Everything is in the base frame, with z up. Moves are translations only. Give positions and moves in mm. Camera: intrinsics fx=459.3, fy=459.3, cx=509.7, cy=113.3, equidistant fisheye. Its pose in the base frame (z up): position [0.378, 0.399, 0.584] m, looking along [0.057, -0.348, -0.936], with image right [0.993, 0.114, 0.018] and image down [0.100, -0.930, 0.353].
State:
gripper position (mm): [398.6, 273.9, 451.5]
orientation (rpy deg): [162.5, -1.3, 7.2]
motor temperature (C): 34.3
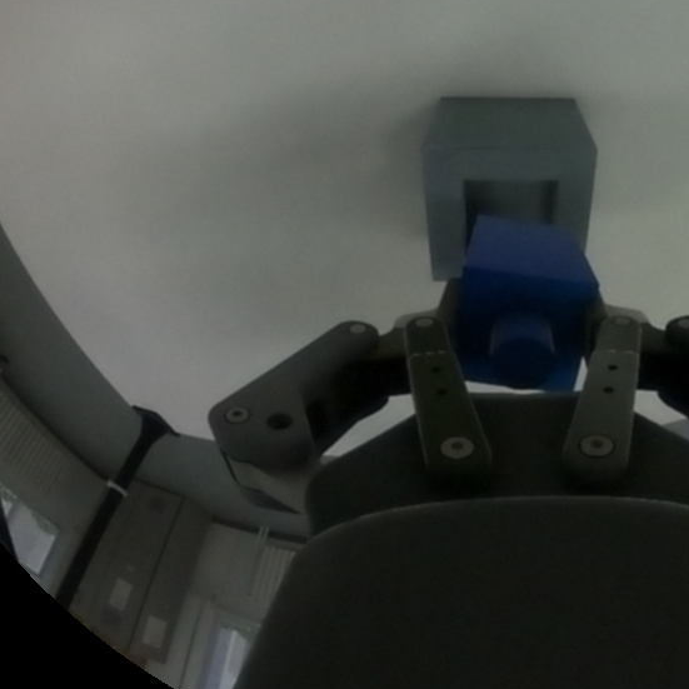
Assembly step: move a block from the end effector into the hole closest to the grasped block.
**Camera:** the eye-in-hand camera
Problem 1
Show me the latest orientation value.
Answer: [162.5, -1.3, 7.2]
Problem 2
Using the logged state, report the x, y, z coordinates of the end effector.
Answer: [398.6, 273.9, 451.5]
